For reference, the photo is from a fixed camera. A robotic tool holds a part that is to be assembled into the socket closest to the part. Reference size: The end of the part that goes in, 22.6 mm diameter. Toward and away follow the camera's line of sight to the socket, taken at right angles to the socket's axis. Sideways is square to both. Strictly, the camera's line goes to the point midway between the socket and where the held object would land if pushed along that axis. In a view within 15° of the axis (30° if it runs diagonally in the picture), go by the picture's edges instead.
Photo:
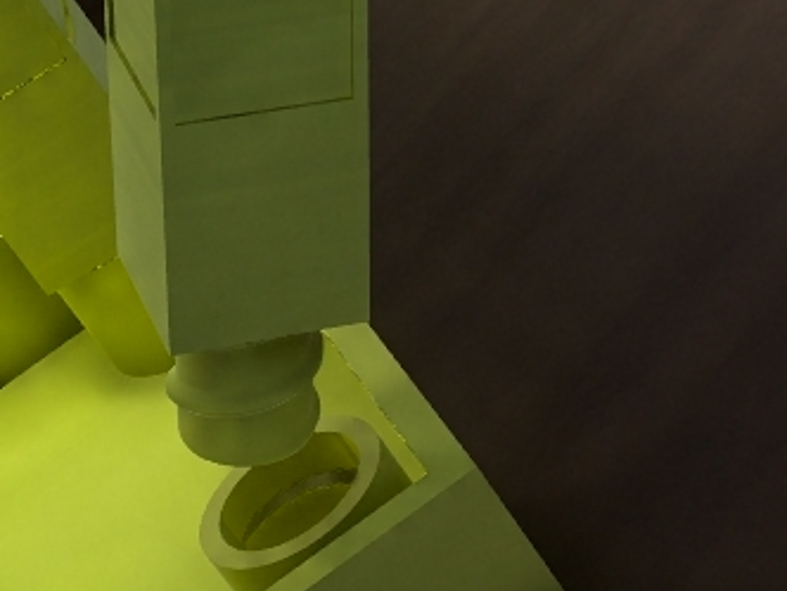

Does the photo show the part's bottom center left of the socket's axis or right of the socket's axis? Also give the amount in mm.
Right, 0.4 mm
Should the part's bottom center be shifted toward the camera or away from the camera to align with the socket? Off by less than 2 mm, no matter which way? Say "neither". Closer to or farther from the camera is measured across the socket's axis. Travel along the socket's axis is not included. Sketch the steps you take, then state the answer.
Bottom at [247, 430], socket at [289, 490]
Gap along the axis ≈ 12.5 mm
Pushed straight in, it lands at [289, 487]
Its miss has a component of 2.4 px away from the camera
Scale that way ≈ 3.44 px/mm
Offset = 2.4 / 3.44 = 0.7 mm
Answer: neither
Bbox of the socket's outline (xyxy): [219, 431, 358, 551]
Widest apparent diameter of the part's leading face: 138 px
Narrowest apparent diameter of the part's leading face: 76 px
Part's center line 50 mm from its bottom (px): [238, 139]
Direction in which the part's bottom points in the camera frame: [-0.03, 0.84, 0.54]
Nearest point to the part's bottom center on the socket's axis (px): [246, 434]
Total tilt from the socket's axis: 30°
